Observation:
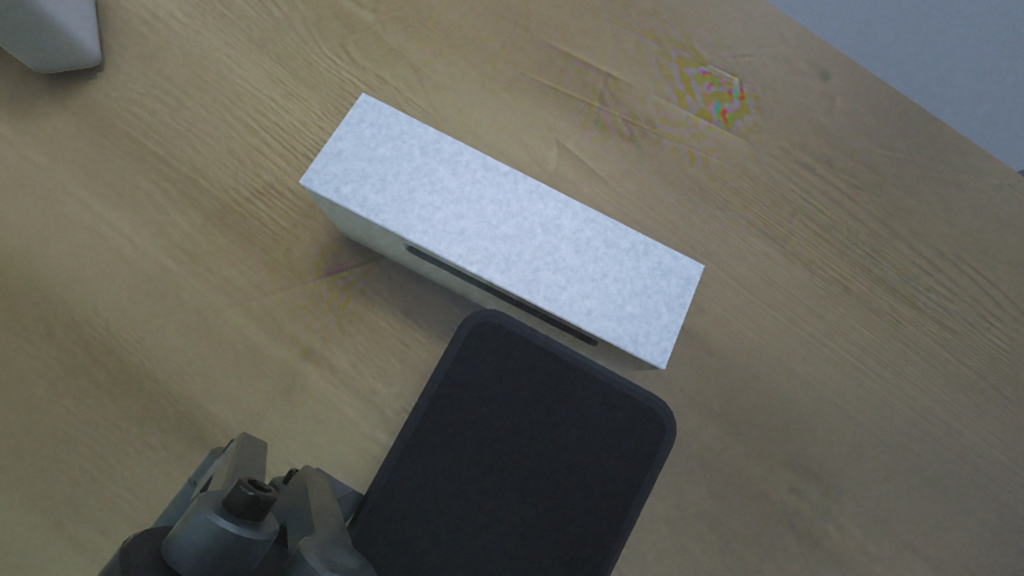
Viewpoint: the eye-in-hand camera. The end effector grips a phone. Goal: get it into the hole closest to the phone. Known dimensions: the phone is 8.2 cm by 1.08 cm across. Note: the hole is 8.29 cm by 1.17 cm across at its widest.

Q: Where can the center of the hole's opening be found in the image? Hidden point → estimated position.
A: (501, 295)

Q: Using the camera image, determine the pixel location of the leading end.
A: (577, 352)

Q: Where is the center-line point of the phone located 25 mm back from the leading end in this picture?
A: (544, 417)

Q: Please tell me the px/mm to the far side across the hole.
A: 0.6

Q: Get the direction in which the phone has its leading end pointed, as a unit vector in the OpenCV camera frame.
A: [0.48, -0.87, 0.09]

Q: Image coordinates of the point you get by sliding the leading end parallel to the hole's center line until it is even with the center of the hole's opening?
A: (587, 332)

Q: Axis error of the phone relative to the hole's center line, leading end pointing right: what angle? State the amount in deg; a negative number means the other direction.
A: 2

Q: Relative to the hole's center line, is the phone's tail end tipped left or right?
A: Left

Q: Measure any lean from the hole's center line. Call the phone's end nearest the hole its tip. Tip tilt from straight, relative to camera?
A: 9° toward the camera.

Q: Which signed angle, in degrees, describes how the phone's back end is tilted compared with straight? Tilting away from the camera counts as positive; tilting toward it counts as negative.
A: +9°

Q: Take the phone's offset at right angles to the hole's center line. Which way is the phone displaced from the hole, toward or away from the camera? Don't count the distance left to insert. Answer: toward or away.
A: toward

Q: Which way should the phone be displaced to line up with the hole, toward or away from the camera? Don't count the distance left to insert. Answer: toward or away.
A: away

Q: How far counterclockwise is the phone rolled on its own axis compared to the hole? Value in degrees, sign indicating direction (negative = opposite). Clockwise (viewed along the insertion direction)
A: 4
